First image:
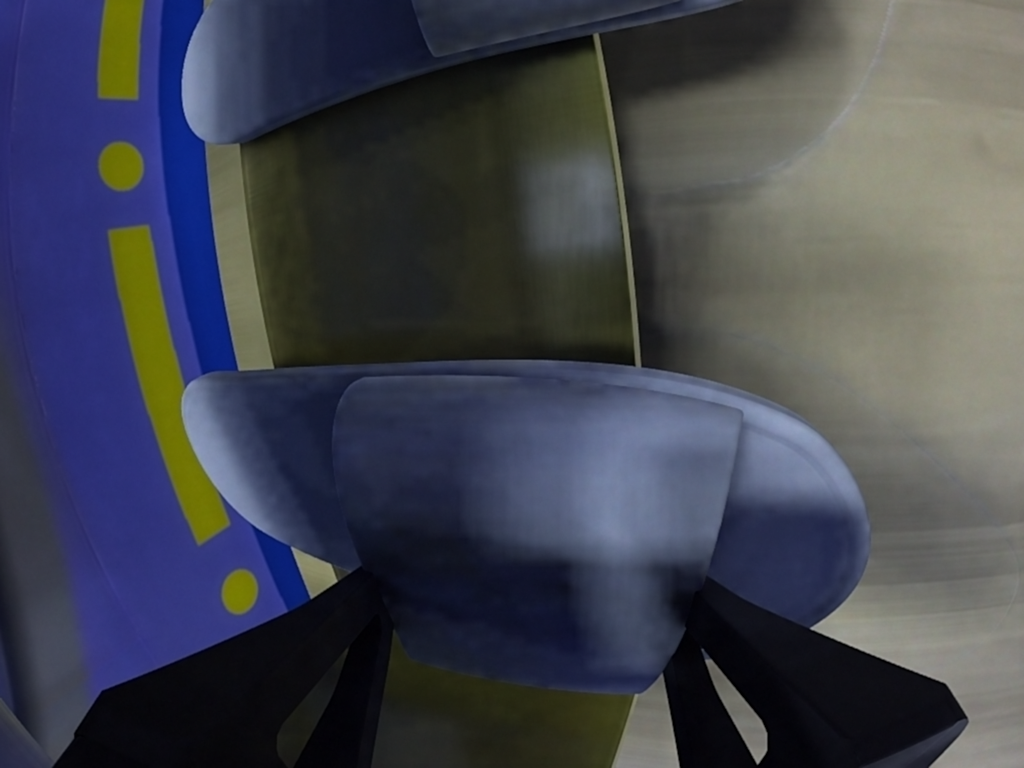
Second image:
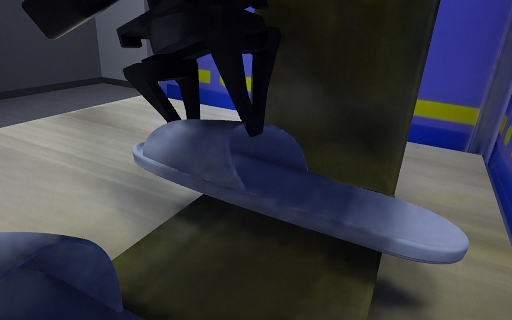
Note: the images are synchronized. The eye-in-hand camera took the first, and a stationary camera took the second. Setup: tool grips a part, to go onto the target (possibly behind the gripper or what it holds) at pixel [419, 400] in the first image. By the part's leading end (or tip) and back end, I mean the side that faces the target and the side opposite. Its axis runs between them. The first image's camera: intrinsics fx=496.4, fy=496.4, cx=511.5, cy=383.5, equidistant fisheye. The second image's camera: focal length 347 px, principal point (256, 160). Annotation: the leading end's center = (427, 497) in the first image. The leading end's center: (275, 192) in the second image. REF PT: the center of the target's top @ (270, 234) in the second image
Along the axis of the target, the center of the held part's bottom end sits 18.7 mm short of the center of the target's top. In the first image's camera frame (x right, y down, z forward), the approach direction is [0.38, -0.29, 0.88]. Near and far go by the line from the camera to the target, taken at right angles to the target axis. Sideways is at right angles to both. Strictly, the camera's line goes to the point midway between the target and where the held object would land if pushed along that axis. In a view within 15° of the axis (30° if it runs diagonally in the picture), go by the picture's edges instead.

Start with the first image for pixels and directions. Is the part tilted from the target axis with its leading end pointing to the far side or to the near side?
near side
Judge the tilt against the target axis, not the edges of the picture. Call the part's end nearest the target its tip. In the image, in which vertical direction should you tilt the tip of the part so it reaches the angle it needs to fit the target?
Down
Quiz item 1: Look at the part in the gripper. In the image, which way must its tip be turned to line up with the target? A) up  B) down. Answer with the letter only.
B
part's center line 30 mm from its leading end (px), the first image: (377, 559)
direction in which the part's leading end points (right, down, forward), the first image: [0.38, -0.47, 0.80]
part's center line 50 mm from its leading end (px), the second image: (287, 129)
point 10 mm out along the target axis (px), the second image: (271, 222)
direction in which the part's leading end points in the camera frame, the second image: [-0.16, 0.96, 0.23]
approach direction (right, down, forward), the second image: [-0.05, 0.92, 0.38]
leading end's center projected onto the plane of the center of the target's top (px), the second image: (273, 213)
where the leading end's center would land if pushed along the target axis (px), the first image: (454, 472)
